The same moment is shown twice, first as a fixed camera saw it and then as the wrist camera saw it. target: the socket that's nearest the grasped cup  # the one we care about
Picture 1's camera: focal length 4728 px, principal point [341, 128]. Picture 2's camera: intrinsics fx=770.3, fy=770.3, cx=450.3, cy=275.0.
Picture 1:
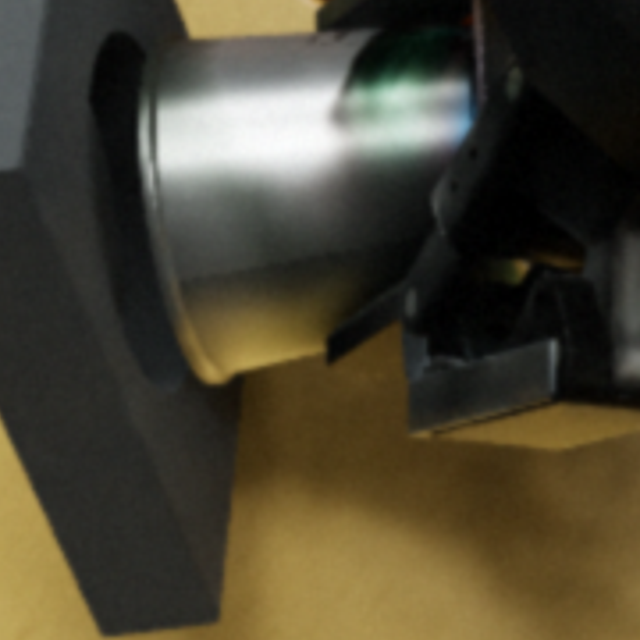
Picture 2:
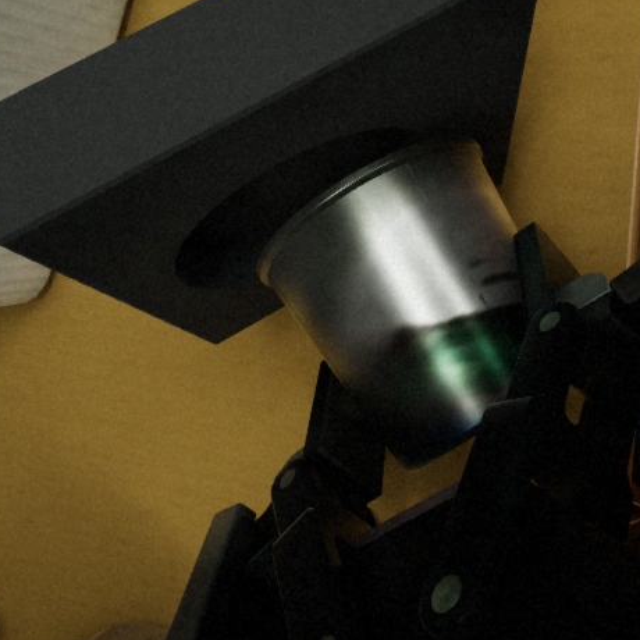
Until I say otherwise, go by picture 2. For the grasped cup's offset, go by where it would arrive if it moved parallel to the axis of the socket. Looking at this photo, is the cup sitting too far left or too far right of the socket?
It's sitting too far right.
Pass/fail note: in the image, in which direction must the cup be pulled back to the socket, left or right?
Left
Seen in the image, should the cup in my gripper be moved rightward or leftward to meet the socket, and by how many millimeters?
Leftward, 14.2 mm
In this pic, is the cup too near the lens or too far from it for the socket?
Too far
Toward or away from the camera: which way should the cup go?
Toward the camera
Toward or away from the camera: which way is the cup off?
Away from the camera
